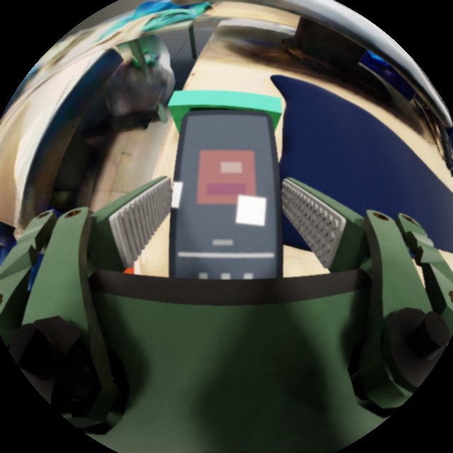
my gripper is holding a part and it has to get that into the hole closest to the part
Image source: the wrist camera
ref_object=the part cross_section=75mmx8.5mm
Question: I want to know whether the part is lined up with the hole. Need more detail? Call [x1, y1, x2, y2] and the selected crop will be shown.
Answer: [70, 50, 350, 330]
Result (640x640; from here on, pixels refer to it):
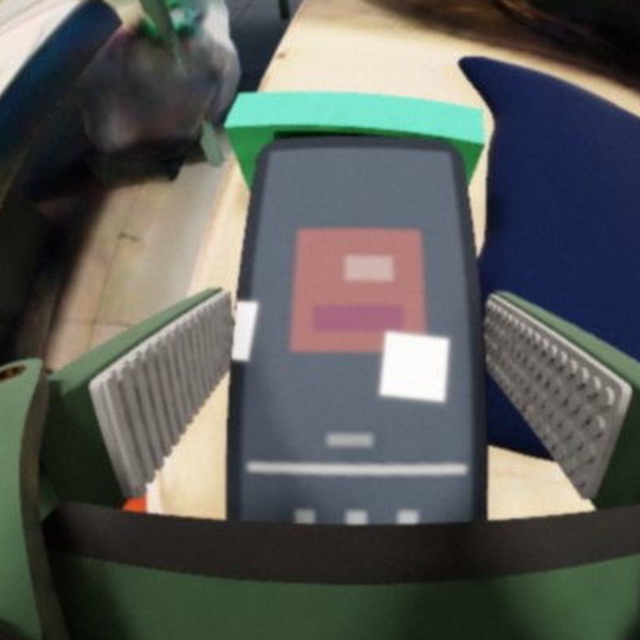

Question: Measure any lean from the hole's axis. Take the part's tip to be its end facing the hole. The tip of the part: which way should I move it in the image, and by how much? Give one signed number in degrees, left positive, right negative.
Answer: -6°

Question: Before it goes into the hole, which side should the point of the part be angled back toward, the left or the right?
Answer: It should be angled back toward the right.

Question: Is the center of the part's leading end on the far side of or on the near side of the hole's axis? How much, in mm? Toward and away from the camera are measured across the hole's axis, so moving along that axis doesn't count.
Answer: near side, 25.4 mm

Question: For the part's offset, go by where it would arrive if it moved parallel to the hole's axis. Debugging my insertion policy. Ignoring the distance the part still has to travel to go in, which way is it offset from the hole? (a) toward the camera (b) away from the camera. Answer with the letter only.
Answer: a
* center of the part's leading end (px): (360, 141)
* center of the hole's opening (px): (360, 143)
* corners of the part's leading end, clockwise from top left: (269, 137), (451, 139), (447, 152), (273, 151)
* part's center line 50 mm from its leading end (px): (359, 252)
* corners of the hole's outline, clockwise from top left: (271, 131), (451, 144), (446, 164), (276, 151)
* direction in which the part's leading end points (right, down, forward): [0.01, -0.99, 0.13]
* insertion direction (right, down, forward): [0.11, -0.98, 0.14]
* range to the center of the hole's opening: 19.2 cm
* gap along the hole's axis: 24.2 mm
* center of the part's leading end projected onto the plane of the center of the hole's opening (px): (366, 103)
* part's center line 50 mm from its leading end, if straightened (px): (342, 250)
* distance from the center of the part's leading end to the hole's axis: 25.4 mm
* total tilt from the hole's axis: 6°
